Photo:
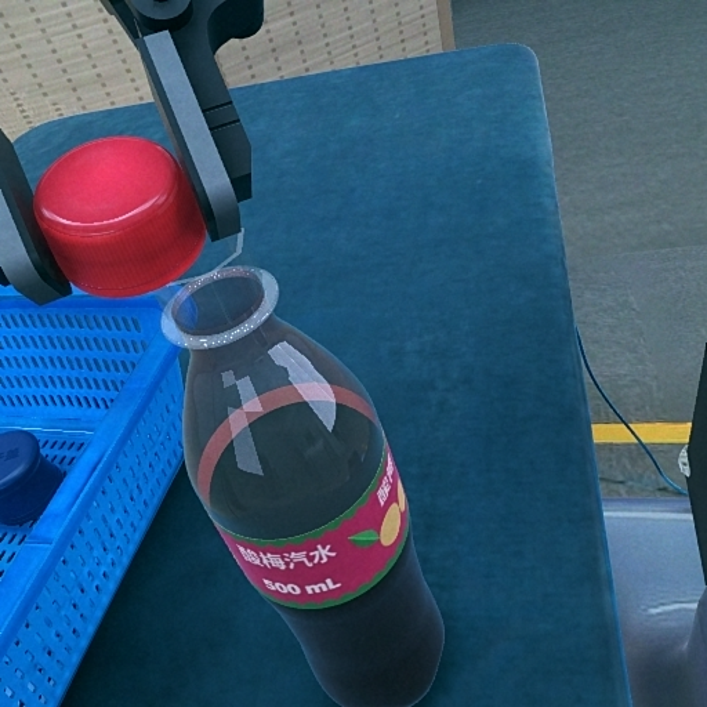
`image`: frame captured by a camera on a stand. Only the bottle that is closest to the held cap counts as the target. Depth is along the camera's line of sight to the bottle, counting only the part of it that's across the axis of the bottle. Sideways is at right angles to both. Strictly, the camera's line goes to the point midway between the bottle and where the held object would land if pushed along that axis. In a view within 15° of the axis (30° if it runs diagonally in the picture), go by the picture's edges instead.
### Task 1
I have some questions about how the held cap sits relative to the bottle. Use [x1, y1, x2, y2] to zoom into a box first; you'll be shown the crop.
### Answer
[10, 140, 340, 470]
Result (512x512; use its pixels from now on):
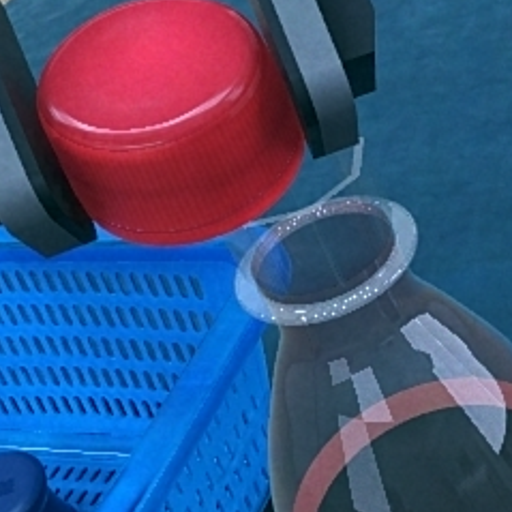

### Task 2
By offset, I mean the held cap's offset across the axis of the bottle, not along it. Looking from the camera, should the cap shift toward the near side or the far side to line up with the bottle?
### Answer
Far side

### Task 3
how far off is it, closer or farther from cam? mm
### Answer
closer, 8.0 mm

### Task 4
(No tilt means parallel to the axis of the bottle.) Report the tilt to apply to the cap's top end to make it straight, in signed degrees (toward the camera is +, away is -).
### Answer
-15.5°

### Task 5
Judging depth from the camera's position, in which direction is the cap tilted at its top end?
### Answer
Toward the camera's position

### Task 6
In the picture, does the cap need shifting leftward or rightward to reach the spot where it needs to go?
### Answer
It needs shifting rightward.

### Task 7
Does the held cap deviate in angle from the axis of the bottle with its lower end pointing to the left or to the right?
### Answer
Left
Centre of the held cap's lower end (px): (193, 159)
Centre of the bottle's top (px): (286, 173)
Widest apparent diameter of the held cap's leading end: 232 px
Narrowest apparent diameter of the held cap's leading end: 159 px
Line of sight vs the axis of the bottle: 60.3°
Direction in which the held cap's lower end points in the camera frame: [0.07, 0.55, 0.83]
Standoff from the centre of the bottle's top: 12.7 mm
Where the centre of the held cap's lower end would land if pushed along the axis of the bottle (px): (230, 229)
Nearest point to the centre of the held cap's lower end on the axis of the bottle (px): (254, 104)
